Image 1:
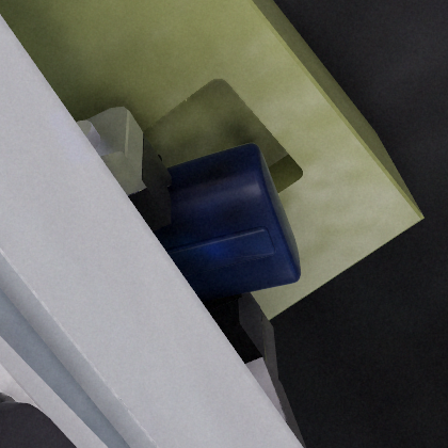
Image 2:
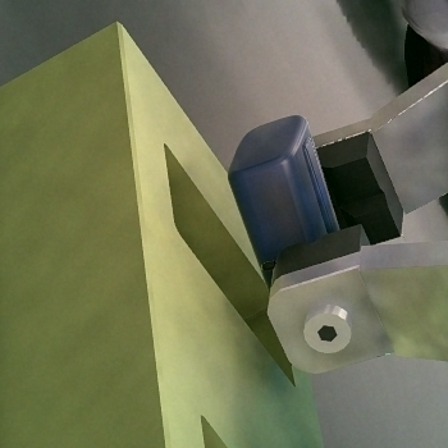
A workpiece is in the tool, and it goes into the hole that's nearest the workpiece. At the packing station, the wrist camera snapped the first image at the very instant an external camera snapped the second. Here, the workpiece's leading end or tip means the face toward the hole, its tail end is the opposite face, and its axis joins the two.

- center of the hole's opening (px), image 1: [171, 192]
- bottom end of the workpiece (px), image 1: [177, 216]
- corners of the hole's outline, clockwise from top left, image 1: [31, 211], [220, 74], [306, 174], [127, 297]
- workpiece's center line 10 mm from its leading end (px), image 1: [174, 250]
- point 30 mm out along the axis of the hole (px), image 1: [205, 299]
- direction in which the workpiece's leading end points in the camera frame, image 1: [0.03, -0.60, 0.80]
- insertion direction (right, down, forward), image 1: [-0.20, -0.61, 0.76]
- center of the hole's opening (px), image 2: [229, 266]
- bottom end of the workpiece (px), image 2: [264, 249]
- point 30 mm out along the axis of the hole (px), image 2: [376, 187]
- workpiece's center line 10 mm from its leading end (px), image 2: [317, 235]
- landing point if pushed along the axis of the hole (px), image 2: [230, 267]
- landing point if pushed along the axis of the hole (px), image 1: [170, 193]
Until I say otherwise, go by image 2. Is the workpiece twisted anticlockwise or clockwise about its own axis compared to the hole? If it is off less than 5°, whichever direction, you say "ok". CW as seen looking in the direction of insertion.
clockwise
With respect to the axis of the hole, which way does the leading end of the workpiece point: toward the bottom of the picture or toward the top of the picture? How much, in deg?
up, 13°
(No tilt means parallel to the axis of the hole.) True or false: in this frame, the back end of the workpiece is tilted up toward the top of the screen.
False
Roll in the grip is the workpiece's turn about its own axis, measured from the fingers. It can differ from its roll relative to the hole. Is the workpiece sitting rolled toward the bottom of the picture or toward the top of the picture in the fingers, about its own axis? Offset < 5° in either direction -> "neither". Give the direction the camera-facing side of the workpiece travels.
up
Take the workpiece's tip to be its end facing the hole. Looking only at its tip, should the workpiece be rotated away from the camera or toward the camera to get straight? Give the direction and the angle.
Toward the camera, 3°
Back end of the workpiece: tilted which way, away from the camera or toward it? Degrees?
Toward the camera, 3°
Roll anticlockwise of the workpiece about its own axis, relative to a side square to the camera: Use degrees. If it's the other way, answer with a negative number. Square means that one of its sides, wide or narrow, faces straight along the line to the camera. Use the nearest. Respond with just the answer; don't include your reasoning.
20
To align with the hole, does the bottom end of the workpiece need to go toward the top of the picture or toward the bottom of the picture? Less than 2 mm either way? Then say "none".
none
